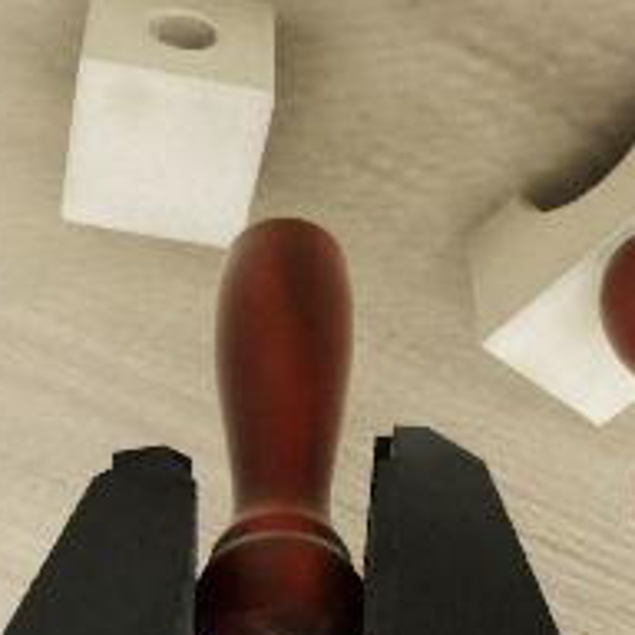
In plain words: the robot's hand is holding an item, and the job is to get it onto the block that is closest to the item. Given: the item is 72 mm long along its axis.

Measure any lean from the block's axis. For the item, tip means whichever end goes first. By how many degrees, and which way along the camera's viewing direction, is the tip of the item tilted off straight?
3° away from the camera
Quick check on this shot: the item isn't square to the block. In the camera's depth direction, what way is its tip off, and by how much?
Away from the camera, 3°
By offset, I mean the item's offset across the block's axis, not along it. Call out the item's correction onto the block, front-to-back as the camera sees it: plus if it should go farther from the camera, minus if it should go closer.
-2 mm
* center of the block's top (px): [163, 162]
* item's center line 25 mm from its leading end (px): [283, 379]
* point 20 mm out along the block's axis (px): [152, 242]
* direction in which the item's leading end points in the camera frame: [-0.01, -0.61, 0.79]
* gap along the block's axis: 20 mm
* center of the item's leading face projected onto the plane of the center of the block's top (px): [287, 187]
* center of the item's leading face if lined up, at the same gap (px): [152, 241]
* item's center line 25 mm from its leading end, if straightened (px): [281, 386]
